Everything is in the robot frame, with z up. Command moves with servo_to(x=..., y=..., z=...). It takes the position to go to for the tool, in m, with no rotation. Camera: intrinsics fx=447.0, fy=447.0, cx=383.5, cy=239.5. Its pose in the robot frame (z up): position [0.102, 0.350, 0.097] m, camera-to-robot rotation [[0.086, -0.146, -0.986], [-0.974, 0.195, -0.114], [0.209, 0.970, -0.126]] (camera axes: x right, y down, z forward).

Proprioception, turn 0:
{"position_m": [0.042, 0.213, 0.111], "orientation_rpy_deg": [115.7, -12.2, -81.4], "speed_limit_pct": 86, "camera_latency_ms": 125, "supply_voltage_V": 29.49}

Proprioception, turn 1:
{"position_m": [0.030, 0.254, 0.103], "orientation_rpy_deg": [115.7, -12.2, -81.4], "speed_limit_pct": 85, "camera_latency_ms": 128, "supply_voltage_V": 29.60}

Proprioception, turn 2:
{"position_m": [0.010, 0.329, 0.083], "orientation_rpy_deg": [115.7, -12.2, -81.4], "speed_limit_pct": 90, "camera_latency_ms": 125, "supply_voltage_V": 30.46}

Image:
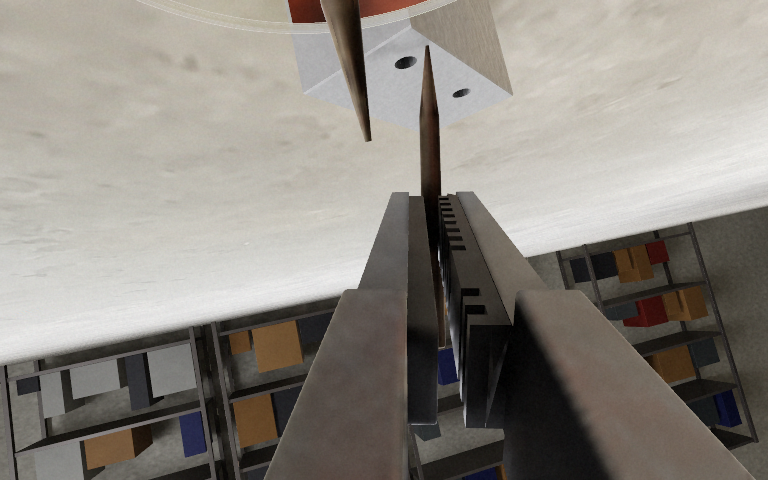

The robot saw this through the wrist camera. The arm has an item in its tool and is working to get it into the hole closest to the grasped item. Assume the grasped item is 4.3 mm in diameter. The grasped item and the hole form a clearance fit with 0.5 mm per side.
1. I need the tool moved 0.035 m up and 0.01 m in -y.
servo_to(x=0.010, y=0.319, z=0.118)
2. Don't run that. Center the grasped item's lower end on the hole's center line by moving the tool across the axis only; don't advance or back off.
servo_to(x=0.003, y=0.333, z=0.083)
